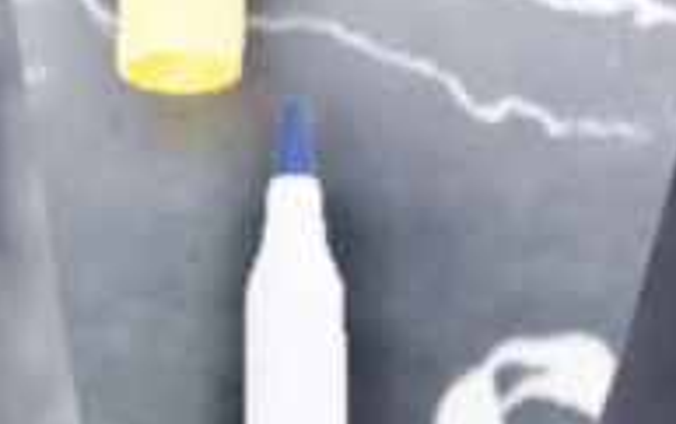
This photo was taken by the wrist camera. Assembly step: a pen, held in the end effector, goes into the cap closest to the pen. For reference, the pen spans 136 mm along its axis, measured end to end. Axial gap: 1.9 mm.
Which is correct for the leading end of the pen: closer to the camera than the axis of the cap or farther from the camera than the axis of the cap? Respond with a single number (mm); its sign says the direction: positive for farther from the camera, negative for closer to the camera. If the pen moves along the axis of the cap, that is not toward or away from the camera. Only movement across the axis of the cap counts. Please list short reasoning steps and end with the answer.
Leading end at [293, 99], cap at [179, 73]
Gap along the axis ≈ 1.9 mm
Pushed straight in, it lands at [293, 78]
Its miss has a component of 4.7 px farther from the camera
Scale that way ≈ 3.82 px/mm
Offset = 4.7 / 3.82 = 1.2 mm
=> 1.2

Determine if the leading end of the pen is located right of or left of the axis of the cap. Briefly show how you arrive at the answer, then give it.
Leading end at [293, 99], cap at [179, 73]
Gap along the axis ≈ 1.9 mm
Pushed straight in, it lands at [293, 78]
Its miss has a component of 113.9 px right
Scale that way ≈ 11.38 px/mm
Offset = 113.9 / 11.38 = 10.0 mm
=> right

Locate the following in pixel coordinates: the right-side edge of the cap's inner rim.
[233, 73]

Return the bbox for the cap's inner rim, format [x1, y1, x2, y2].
[126, 54, 233, 90]

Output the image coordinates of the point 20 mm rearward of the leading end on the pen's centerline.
[295, 326]

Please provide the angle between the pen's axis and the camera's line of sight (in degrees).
71°

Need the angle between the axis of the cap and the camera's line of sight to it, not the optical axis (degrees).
70°

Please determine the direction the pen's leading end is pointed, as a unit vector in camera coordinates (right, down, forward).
[0.02, -0.97, 0.24]

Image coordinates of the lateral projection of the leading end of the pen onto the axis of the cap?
[179, 94]

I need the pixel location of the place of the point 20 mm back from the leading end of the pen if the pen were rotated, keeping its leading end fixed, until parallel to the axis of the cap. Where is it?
[294, 326]

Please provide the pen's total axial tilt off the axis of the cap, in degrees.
1°
